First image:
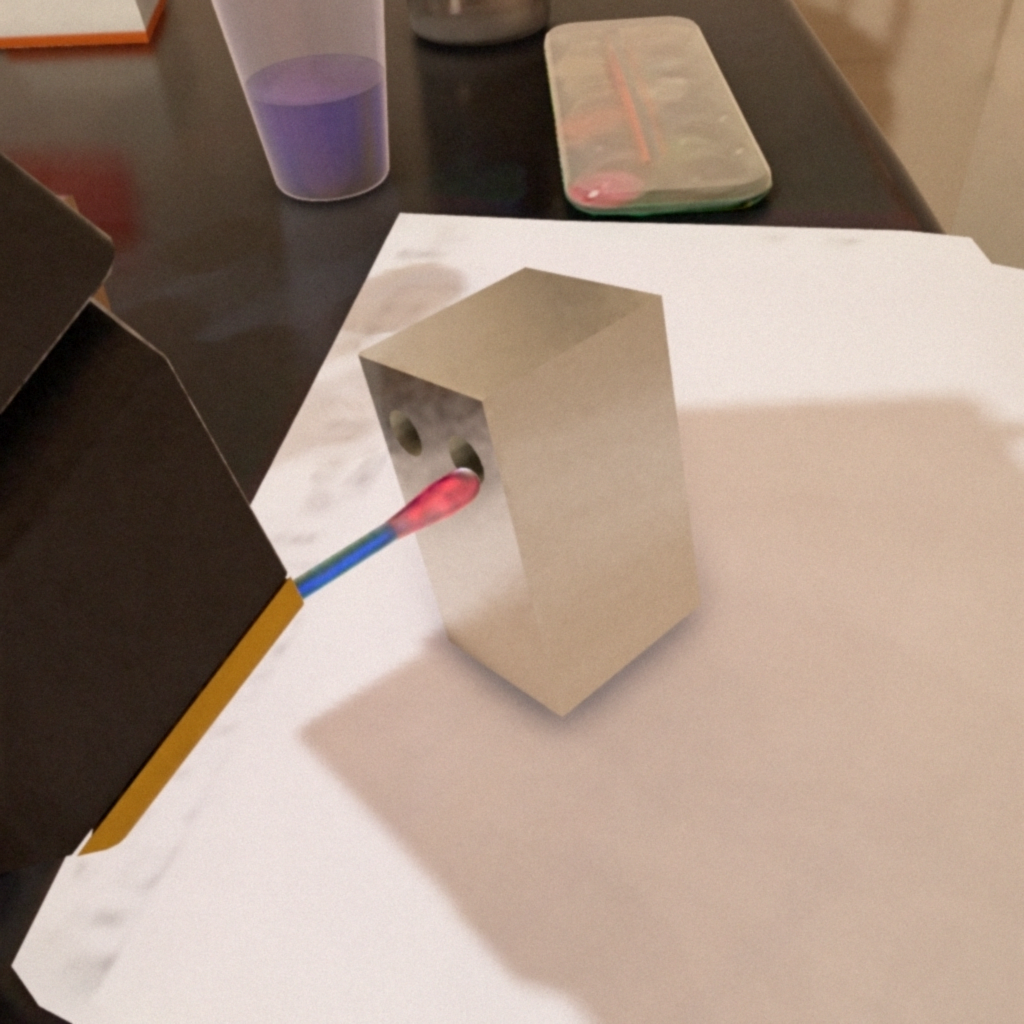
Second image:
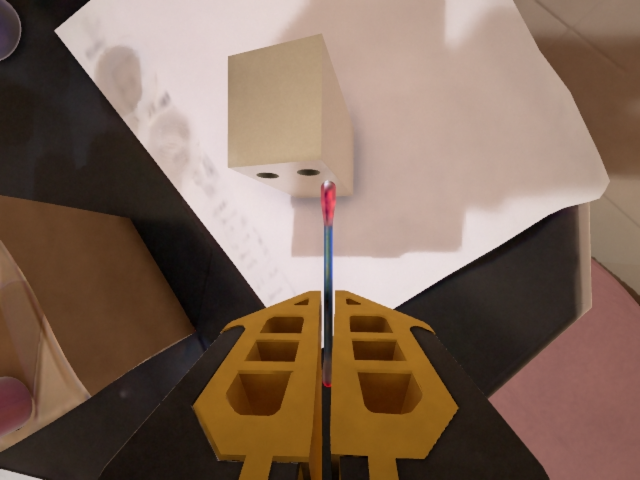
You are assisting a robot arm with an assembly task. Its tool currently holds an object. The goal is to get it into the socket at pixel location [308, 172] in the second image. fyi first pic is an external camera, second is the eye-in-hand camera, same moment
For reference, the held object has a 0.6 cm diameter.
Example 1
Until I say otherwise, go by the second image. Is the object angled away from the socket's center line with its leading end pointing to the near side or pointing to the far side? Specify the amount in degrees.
0°

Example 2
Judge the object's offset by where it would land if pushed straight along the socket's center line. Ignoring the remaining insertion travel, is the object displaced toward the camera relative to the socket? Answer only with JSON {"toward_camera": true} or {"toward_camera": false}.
{"toward_camera": true}

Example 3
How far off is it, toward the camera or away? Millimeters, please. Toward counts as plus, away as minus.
+4 mm

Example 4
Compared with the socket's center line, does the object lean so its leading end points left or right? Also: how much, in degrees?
0°
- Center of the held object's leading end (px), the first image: [476, 477]
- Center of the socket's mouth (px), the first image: [466, 460]
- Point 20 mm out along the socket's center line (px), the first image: [373, 517]
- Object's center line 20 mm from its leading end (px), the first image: [379, 538]
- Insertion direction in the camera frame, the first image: [0.74, -0.49, 0.46]
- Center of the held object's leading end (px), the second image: [328, 180]
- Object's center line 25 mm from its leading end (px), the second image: [328, 244]
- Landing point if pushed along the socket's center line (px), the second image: [328, 169]
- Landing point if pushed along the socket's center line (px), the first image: [495, 465]
